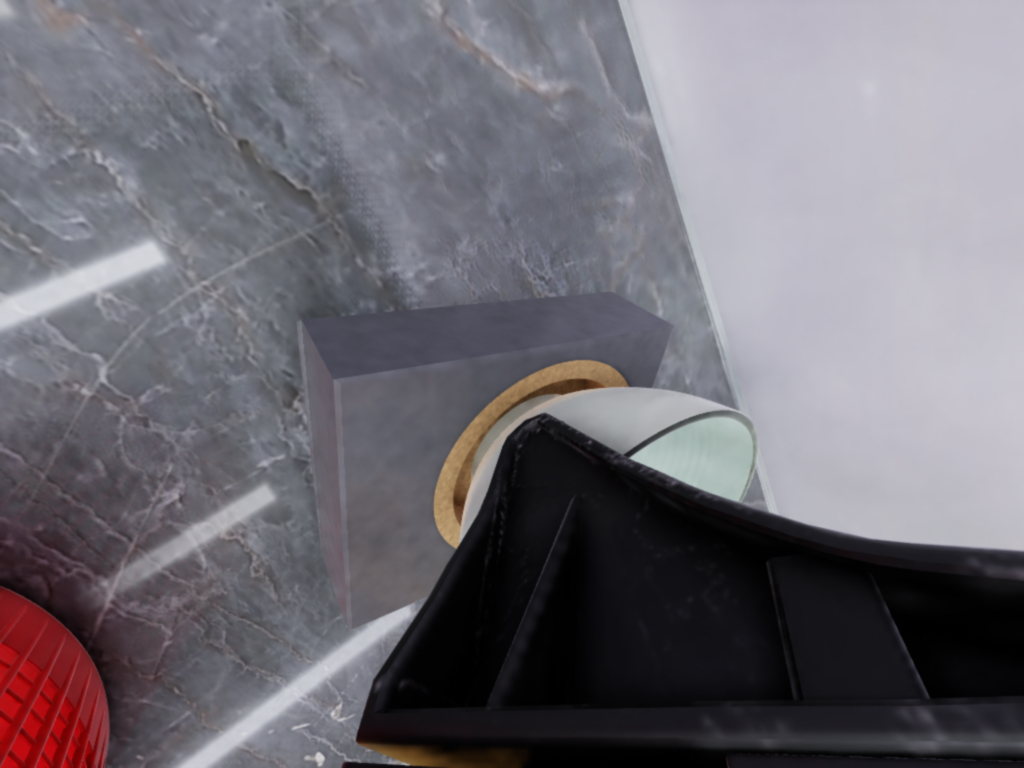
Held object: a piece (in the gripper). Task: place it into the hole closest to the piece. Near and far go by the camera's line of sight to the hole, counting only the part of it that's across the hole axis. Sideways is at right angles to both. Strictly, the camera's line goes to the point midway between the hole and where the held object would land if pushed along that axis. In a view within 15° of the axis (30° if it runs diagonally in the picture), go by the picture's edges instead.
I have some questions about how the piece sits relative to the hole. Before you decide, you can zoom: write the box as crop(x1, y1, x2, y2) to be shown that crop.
crop(300, 200, 730, 630)
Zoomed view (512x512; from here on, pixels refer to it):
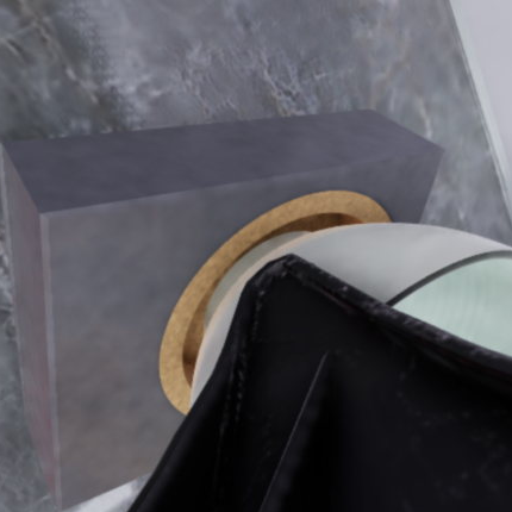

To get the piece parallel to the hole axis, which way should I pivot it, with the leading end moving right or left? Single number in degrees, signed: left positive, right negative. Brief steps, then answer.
Leading end at (273, 299)
10 mm back along its center line: (290, 317)
If it were straight, that would be at (290, 317)
The difference has a component of 0.2 px right
At about 3.06 px/mm, that's 0.2 / 3.06 = 0.1 mm
Its rear end leans asin(0.1 / 10) = 1° that way, so its leading end points left
=> -1

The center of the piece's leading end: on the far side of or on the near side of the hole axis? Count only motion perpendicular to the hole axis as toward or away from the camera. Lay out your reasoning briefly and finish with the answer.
Leading end at (273, 299), hole at (289, 315)
Gap along the axis ≈ 2.1 mm
Pushed straight in, it lands at (270, 295)
Its miss has a component of 27.7 px to the near side
Scale that way ≈ 1.64 px/mm
Offset = 27.7 / 1.64 = 16.9 mm
=> Near side

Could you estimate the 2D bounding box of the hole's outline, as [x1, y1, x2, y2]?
[182, 212, 379, 405]

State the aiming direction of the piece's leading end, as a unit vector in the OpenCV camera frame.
[-0.53, -0.50, 0.69]

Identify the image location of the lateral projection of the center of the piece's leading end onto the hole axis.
(292, 319)
